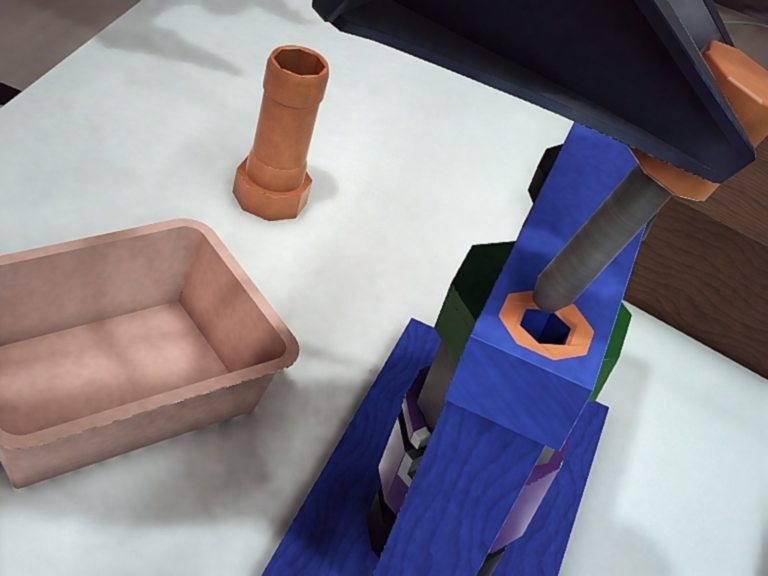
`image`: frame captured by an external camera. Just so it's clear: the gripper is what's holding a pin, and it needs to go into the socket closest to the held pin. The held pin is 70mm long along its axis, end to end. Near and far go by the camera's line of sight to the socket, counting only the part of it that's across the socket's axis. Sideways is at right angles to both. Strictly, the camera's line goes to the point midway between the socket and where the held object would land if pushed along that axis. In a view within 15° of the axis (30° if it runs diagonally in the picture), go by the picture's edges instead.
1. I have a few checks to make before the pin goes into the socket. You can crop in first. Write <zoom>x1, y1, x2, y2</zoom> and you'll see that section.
<zoom>420, 150, 660, 390</zoom>
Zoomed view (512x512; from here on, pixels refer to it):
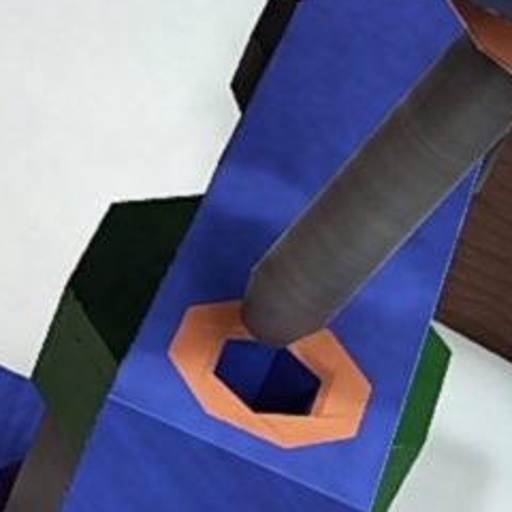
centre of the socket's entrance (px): x=270, y=370
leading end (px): x=262, y=327
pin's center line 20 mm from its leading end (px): x=373, y=203
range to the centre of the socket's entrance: 25.4 cm
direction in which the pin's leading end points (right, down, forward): [-0.50, 0.65, 0.57]
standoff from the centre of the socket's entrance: 4 mm
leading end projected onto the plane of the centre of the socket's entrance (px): x=250, y=351
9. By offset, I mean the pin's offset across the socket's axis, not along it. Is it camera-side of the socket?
No.
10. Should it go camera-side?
Yes.
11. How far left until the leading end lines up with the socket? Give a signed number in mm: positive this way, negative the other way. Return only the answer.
-3
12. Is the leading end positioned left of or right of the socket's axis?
left
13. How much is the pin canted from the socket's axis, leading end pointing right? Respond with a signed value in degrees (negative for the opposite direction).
-15
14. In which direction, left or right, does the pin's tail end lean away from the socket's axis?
right
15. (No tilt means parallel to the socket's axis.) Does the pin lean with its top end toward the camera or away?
away
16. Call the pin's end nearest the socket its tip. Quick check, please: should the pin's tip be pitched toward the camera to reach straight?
No
